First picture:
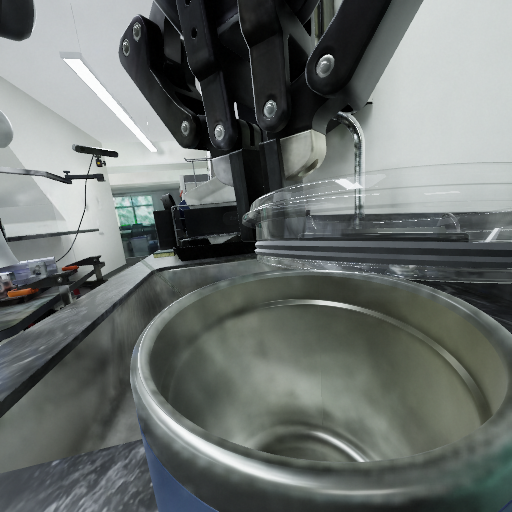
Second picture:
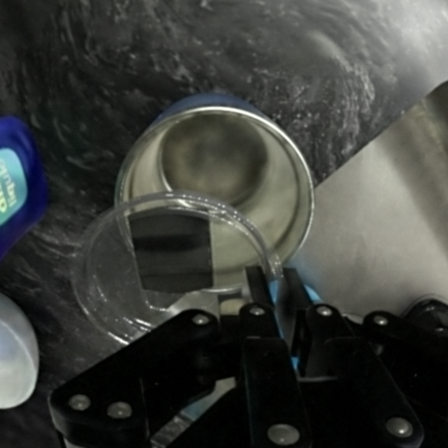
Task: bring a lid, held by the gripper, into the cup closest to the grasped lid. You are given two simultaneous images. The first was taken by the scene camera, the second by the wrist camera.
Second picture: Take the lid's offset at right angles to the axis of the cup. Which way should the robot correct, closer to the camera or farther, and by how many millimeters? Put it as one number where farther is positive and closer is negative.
-26.6 mm

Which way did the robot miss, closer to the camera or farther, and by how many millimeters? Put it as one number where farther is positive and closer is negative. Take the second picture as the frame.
+26.6 mm

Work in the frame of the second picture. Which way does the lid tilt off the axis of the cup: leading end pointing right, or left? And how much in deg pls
0 degrees

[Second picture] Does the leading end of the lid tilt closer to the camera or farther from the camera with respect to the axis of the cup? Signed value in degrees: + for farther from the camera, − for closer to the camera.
-10
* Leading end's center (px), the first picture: (372, 263)
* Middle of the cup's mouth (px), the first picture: (299, 306)
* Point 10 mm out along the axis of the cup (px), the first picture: (297, 273)
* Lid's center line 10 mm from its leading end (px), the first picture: (373, 234)
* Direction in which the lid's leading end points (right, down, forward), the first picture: [-0.02, 1.00, 0.05]
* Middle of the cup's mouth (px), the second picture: (215, 208)
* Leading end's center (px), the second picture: (177, 268)
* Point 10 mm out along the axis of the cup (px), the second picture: (216, 216)
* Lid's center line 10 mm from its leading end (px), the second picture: (176, 283)
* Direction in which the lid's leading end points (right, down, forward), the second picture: [0.03, -0.62, 0.79]
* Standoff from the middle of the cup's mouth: 7.5 mm
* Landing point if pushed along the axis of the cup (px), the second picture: (178, 261)
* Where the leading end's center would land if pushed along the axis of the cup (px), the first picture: (372, 284)

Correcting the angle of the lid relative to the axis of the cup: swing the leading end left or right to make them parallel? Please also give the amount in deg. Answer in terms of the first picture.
3 degrees right

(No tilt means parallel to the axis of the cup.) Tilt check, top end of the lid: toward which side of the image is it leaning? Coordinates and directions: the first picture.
Right
